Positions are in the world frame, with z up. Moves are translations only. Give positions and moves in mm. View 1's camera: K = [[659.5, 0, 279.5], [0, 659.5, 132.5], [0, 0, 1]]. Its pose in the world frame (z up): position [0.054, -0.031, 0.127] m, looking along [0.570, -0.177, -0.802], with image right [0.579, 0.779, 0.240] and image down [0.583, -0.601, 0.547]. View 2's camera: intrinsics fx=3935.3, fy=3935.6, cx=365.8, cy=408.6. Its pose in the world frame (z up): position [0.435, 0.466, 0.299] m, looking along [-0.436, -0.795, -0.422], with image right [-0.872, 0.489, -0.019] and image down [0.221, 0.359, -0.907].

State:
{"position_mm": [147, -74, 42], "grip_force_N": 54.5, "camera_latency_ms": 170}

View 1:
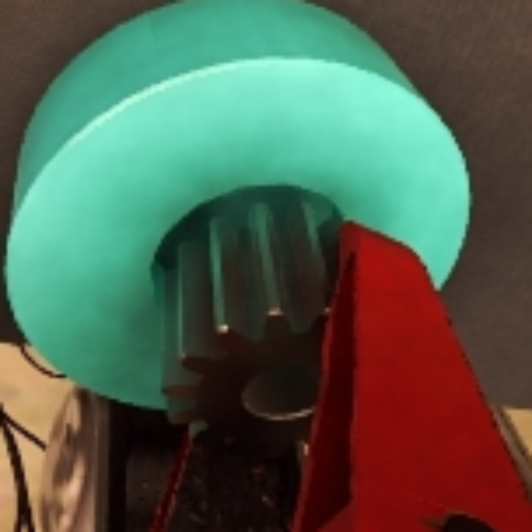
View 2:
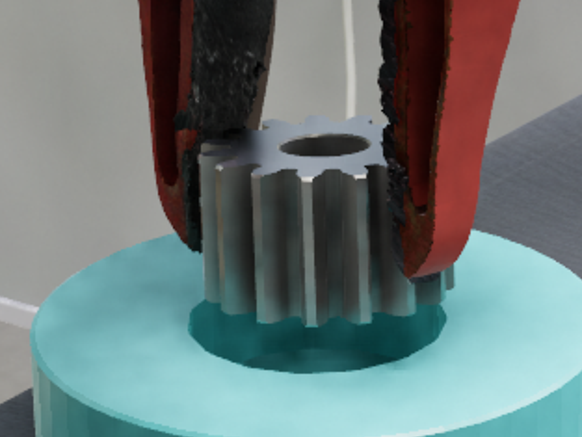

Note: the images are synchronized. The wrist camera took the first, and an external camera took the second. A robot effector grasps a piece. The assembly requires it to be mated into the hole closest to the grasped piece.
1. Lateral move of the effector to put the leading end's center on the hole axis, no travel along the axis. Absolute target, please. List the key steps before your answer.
Now at [147, -74, 42]
Move by [1, -3, 0]
x: 147 + 1 = 148
y: -74 - 3 = -77
z: 42 + 0 = 42
=> [148, -77, 42]
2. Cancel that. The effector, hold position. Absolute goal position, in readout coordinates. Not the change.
[147, -74, 42]
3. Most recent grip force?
54.5 N
